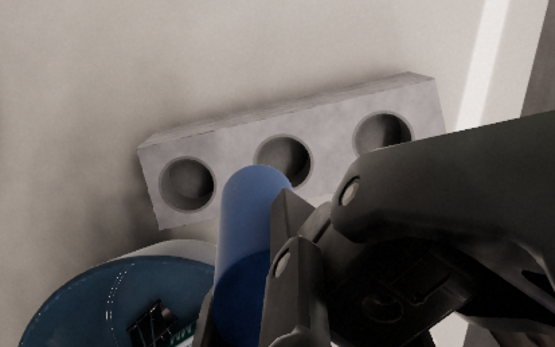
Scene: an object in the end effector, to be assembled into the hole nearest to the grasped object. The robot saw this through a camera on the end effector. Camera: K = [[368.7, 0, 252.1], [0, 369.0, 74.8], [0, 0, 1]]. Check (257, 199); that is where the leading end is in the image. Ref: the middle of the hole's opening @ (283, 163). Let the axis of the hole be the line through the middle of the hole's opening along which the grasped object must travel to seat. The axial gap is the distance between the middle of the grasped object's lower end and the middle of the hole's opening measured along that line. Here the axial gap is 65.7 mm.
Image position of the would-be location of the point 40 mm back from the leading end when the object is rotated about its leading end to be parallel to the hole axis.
(252, 257)
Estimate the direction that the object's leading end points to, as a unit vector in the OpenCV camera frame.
[-0.05, -0.10, 0.99]
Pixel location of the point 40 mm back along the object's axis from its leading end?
(265, 257)
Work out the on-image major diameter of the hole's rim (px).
55 px
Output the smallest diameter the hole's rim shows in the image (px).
53 px
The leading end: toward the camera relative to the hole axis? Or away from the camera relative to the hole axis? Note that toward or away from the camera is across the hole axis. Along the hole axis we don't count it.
Toward
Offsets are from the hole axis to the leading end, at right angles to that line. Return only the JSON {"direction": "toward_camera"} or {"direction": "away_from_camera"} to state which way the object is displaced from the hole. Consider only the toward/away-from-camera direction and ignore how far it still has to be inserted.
{"direction": "toward_camera"}
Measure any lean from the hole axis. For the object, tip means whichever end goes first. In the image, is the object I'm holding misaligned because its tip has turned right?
No
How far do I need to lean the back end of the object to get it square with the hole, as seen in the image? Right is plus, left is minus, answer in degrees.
-5.8°
